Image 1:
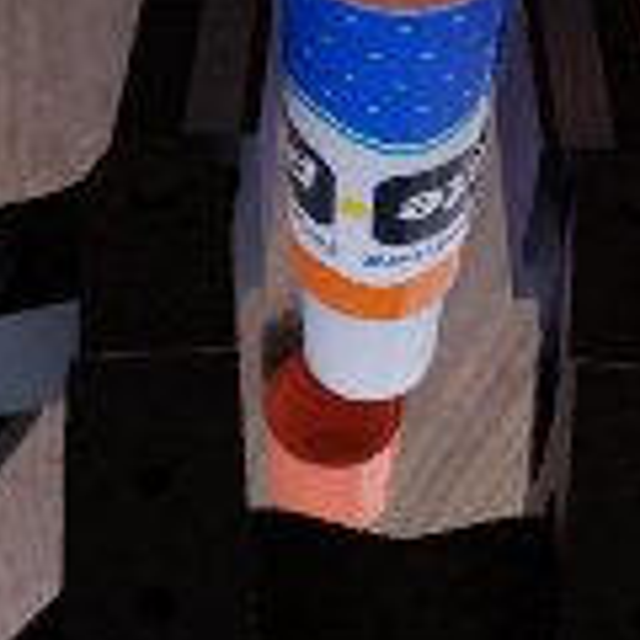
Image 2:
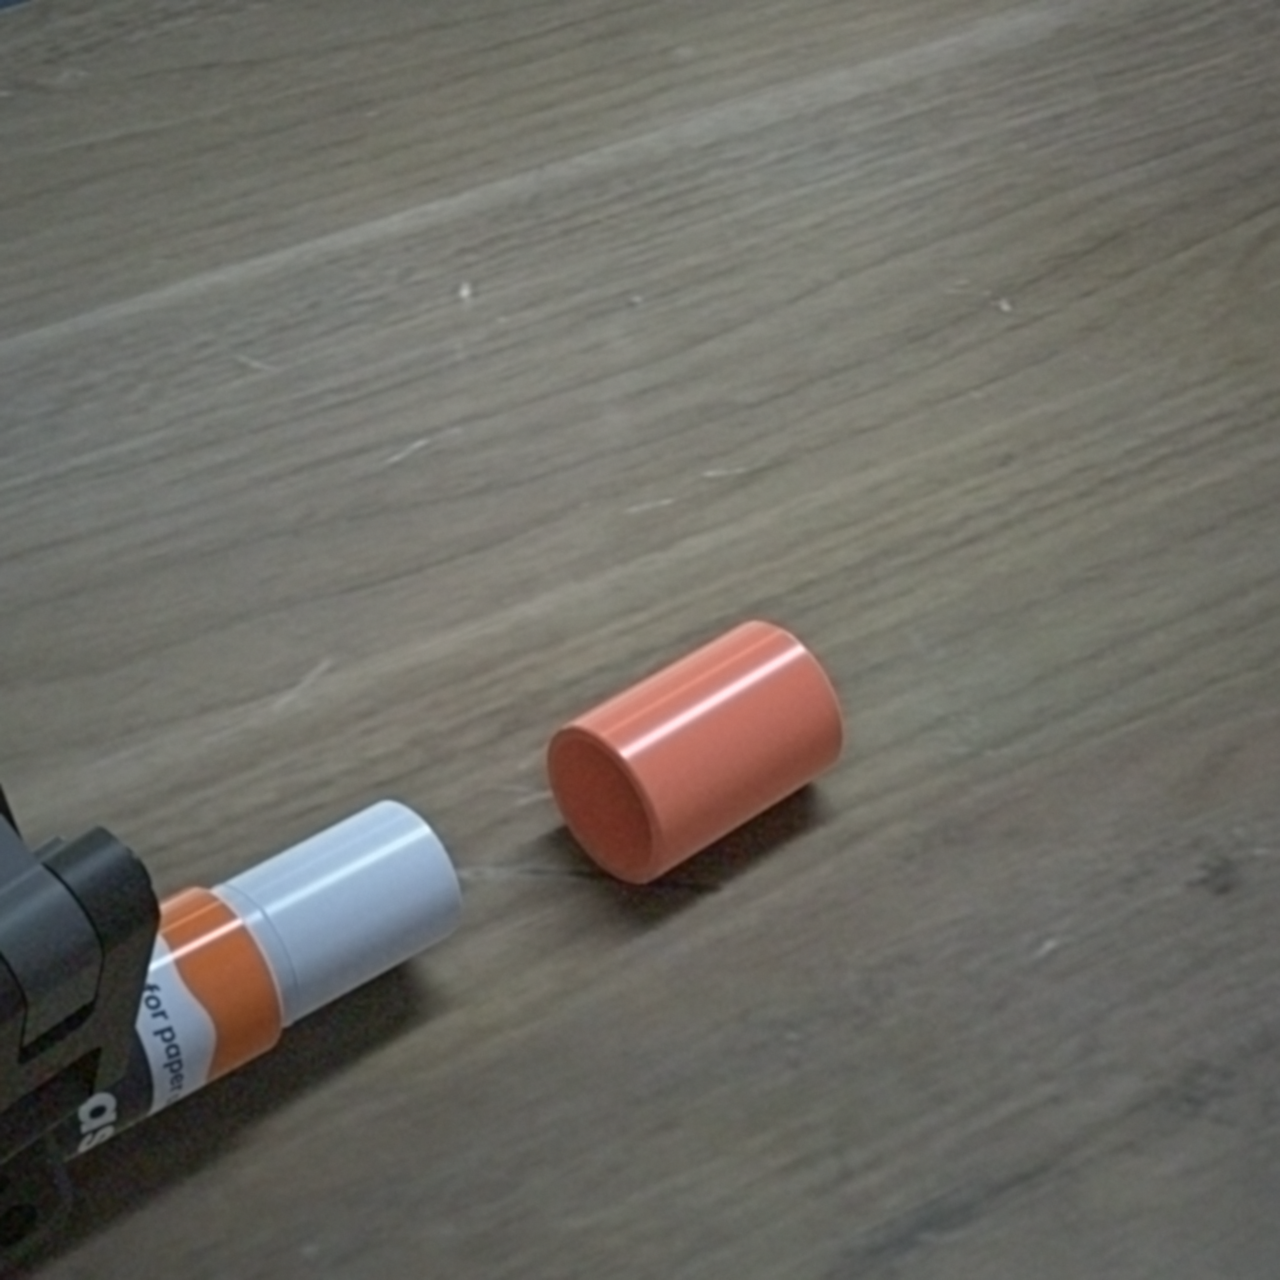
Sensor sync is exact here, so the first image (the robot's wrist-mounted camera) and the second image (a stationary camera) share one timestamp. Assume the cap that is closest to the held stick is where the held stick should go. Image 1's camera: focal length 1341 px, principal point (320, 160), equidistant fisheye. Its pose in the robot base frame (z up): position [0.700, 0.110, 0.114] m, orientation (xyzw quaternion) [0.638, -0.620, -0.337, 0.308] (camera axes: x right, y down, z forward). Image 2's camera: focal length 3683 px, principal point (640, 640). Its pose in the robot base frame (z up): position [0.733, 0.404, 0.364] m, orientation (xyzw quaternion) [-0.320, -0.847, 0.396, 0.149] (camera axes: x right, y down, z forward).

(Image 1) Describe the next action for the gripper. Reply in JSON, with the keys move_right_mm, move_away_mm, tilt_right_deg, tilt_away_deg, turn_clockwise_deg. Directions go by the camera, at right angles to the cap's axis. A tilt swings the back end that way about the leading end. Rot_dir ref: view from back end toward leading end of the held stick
{"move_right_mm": -5.3, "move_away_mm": 2.6, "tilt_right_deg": 0, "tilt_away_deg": 3, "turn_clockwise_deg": 0}
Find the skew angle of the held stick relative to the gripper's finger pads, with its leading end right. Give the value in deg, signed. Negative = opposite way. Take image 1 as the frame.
0
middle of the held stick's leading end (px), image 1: (369, 340)
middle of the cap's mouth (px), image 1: (333, 404)
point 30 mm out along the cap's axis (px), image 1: (336, 323)
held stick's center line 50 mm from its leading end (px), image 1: (382, 172)
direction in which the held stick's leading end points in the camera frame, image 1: [0.00, 0.54, 0.84]
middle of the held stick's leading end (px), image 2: (414, 868)
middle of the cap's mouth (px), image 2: (602, 805)
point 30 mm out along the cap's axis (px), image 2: (437, 904)
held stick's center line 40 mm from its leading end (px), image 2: (177, 995)
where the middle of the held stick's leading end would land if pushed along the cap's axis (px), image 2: (578, 772)
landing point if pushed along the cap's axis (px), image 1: (363, 419)
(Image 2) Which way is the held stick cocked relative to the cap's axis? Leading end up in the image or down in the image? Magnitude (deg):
down, 2 degrees
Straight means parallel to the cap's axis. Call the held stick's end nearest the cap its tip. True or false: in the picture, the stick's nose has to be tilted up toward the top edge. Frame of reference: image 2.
True
